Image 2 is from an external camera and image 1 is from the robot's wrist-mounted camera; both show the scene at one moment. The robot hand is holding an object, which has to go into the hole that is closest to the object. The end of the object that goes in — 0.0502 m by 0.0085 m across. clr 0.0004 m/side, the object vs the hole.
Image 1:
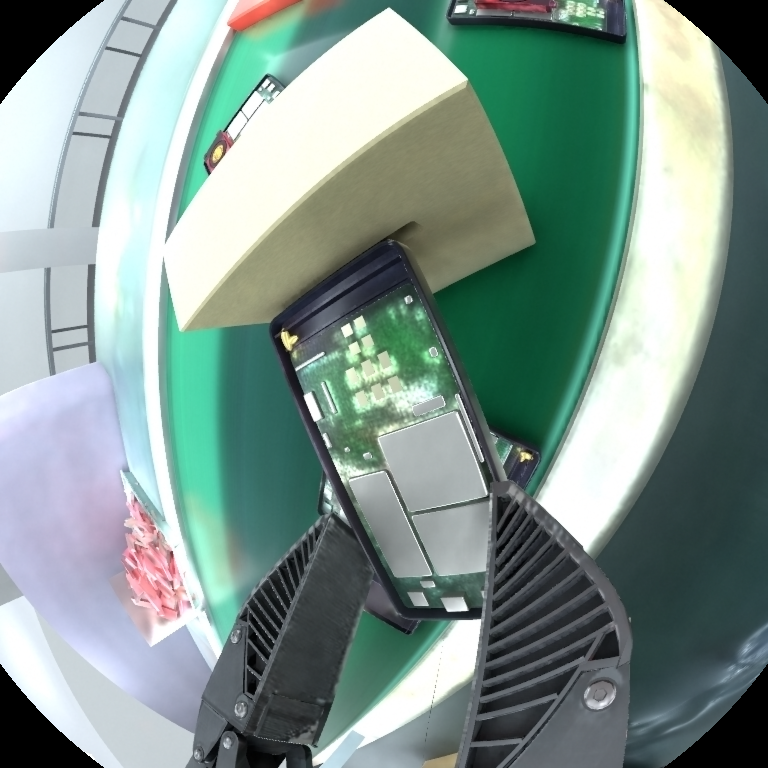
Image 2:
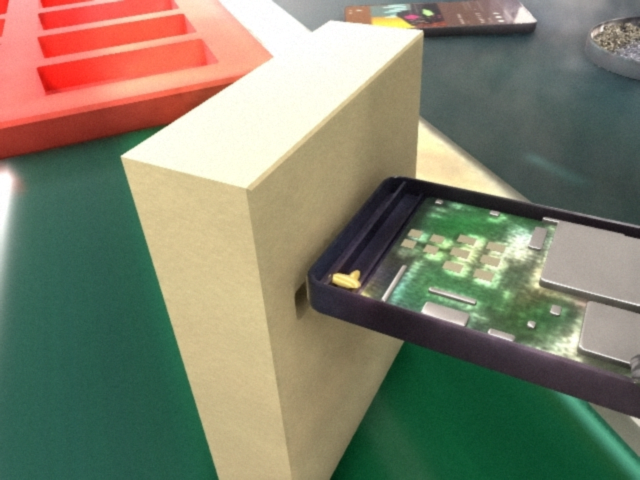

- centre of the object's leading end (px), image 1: [328, 283]
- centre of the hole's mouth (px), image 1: [348, 270]
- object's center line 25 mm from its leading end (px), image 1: [362, 365]
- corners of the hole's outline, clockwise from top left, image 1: [283, 310], [412, 220], [426, 228], [303, 309]
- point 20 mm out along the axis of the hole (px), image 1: [374, 331]
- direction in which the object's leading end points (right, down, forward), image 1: [-0.39, -0.92, 0.01]
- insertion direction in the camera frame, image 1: [-0.38, -0.92, 0.01]
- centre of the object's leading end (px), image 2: [349, 233]
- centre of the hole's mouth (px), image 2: [345, 245]
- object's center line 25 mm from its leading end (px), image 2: [450, 259]
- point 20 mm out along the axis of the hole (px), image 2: [419, 266]
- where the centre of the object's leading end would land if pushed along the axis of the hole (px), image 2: [338, 230]
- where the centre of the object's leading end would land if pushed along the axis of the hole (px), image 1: [324, 274]
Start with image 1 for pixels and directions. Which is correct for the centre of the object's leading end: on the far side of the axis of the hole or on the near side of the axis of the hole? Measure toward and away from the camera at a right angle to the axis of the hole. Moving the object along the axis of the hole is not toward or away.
near side
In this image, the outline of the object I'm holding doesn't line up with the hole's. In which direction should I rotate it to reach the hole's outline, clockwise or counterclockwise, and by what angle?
Counterclockwise, 2°.
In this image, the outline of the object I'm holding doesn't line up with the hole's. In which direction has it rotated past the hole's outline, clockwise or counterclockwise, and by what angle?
Clockwise, 2°.
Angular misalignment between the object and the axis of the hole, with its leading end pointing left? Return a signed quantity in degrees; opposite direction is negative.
1
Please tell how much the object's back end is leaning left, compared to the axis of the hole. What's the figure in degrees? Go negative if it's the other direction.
-1
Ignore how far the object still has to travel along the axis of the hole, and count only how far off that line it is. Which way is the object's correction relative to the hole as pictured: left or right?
Right
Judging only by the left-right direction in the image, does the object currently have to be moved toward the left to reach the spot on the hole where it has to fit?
No
